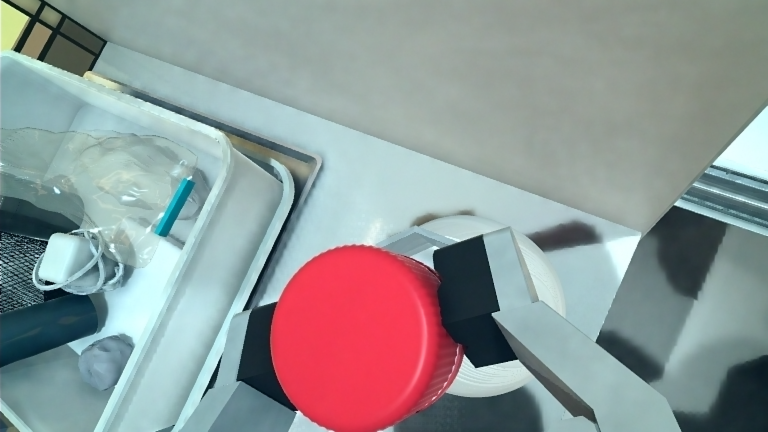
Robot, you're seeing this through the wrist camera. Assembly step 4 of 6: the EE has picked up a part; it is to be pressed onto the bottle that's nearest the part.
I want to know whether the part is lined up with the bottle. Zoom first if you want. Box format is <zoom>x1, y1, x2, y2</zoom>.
<zoom>240, 142, 530, 432</zoom>
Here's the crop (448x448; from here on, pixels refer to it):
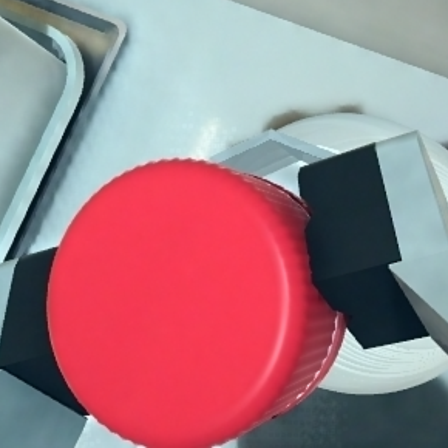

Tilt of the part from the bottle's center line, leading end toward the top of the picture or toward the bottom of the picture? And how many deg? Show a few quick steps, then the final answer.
Leading end at (230, 294)
20 mm back along its center line: (168, 298)
If it were straight, that would be at (168, 294)
The difference has a component of 4.3 px toward the bottom of the picture
At about 9.69 px/mm, that's 4.3 / 9.69 = 0.4 mm
Its back end leans asin(0.4 / 20) = 1° that way, so its leading end points toward the top of the picture
So: Up, 1°

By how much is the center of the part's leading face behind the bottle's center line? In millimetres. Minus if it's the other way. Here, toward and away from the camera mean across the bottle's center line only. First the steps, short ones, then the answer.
Leading end at (230, 294), bottle at (269, 221)
Gap along the axis ≈ 3.9 mm
Pushed straight on, it lands at (240, 294)
Its miss has a component of 18.7 px away from the viewer
Scale that way ≈ 6.89 px/mm
Offset = 18.7 / 6.89 = 2.7 mm
So: +2.7
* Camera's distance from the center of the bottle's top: 9.8 cm
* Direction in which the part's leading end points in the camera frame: [0.34, 0.21, 0.91]
